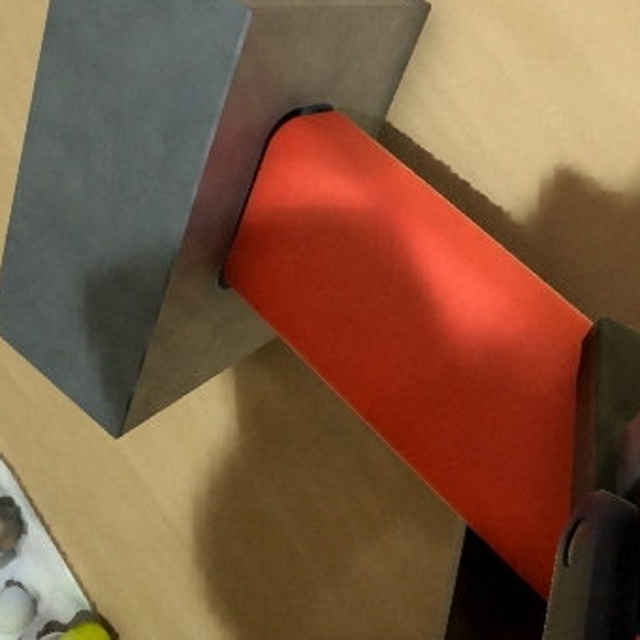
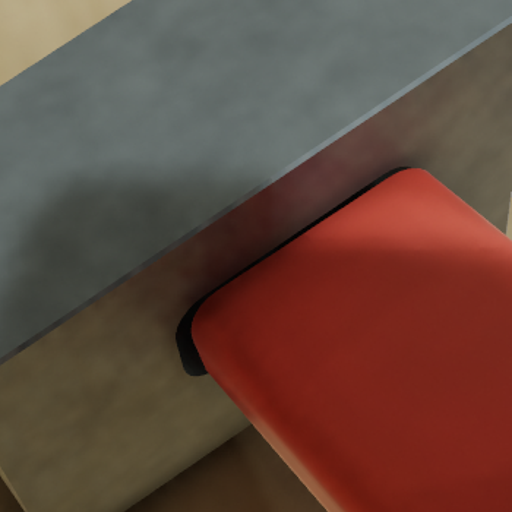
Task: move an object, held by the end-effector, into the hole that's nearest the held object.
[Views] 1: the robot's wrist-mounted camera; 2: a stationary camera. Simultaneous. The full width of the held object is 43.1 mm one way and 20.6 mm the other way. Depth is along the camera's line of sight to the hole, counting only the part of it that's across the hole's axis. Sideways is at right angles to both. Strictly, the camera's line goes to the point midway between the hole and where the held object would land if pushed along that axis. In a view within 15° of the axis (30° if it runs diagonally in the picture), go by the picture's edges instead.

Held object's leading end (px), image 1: [282, 199]
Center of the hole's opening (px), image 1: [276, 198]
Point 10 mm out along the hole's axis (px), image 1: [312, 223]
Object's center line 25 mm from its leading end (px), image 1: [365, 275]
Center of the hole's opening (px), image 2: [299, 274]
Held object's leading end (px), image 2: [315, 274]
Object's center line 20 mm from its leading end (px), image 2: [400, 357]
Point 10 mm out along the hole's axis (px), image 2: [342, 317]
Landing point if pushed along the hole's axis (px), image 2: [306, 264]
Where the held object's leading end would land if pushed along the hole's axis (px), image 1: [274, 193]
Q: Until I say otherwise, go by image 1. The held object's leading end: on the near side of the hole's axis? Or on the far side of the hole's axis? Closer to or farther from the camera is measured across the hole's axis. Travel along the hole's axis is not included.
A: Near side
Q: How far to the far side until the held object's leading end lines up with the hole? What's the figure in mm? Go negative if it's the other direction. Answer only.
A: +2
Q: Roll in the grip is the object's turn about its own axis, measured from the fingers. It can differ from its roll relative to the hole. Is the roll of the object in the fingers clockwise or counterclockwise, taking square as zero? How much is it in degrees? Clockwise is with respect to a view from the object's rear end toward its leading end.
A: 1° counterclockwise
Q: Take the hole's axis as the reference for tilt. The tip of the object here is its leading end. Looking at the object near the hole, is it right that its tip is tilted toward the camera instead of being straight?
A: No
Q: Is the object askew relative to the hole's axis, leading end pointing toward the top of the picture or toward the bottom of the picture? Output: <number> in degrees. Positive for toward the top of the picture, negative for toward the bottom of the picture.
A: +7
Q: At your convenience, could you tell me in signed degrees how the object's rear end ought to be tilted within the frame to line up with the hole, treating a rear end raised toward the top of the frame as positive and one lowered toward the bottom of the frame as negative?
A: +7°
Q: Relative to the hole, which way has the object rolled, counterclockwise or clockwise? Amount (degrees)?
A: 3° counterclockwise
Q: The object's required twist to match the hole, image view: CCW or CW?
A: CW
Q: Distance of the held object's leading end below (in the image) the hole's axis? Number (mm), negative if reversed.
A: -1
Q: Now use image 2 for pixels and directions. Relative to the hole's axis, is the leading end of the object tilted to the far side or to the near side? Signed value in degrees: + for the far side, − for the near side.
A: +9
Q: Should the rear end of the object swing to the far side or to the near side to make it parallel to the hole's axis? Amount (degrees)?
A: 9° to the far side
